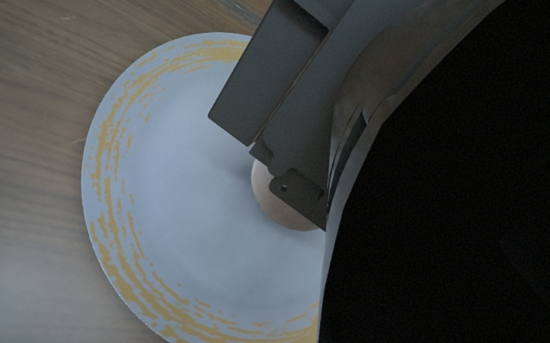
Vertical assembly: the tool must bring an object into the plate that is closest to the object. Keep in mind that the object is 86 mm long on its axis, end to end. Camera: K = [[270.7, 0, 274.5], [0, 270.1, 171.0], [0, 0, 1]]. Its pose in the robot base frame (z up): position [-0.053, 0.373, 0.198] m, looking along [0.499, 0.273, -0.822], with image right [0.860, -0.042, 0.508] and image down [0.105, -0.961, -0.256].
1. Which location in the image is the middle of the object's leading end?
[295, 184]

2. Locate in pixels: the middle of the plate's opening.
[278, 175]

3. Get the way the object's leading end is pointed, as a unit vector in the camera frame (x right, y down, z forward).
[-0.39, 0.42, 0.82]

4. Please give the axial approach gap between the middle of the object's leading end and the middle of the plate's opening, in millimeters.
19 mm

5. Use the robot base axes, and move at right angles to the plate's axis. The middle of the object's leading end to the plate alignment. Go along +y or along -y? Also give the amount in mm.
+y, 11 mm

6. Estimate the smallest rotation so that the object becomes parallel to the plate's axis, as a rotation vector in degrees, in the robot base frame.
[9, 7, 0]

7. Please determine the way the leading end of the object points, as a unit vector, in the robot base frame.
[0.12, -0.16, -0.98]

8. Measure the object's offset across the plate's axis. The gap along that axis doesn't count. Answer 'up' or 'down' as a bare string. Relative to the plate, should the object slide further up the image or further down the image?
up

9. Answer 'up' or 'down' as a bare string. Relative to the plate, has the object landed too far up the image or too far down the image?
down

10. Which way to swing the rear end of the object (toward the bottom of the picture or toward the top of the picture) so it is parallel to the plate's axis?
Down

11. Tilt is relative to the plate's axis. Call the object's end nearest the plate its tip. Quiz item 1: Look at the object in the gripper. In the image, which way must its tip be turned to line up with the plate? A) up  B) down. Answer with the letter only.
A

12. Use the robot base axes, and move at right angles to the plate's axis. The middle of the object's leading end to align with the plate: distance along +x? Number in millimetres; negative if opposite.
-3
